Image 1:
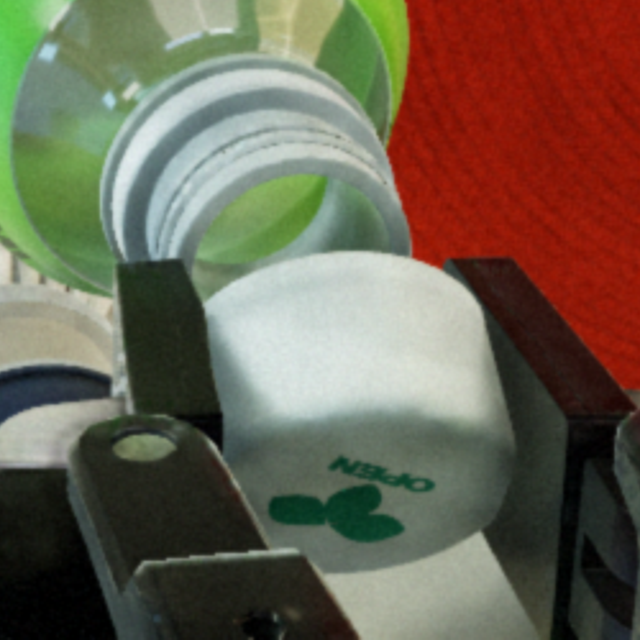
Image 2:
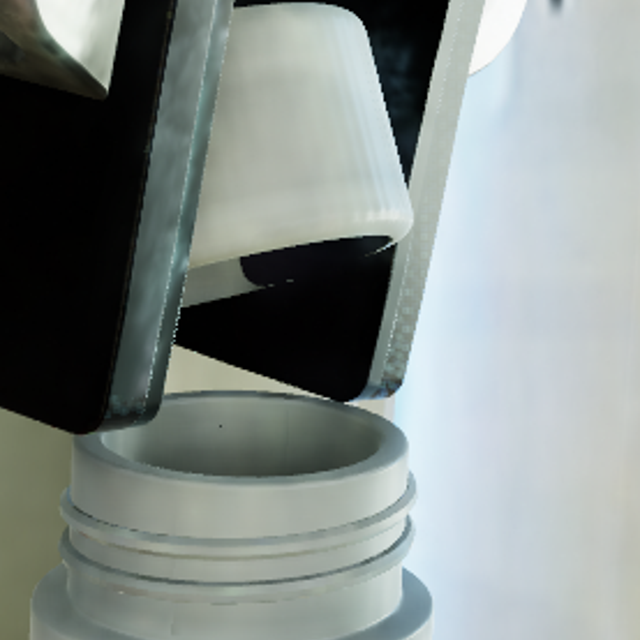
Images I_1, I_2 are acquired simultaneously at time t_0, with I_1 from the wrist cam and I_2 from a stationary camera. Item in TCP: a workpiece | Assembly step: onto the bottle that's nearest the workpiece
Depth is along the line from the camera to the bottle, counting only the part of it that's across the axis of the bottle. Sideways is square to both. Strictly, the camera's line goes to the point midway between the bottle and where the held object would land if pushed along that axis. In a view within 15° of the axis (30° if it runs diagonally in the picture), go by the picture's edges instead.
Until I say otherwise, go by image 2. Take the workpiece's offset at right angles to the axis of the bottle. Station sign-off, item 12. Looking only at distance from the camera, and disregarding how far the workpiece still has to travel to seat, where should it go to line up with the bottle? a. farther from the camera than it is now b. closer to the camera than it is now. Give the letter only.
b
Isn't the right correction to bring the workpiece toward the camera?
Yes
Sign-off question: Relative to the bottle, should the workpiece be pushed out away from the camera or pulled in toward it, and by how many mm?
In toward the camera, 1.0 mm
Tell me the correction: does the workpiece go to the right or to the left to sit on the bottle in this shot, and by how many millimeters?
To the right, 1.8 millimeters
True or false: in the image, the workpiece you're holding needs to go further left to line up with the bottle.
False
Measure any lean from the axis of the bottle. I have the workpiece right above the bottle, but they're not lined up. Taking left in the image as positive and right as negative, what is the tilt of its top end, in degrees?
15°
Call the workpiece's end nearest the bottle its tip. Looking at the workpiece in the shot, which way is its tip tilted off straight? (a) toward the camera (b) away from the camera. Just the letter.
a
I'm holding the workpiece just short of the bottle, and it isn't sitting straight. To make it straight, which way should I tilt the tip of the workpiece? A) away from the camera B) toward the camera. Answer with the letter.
A
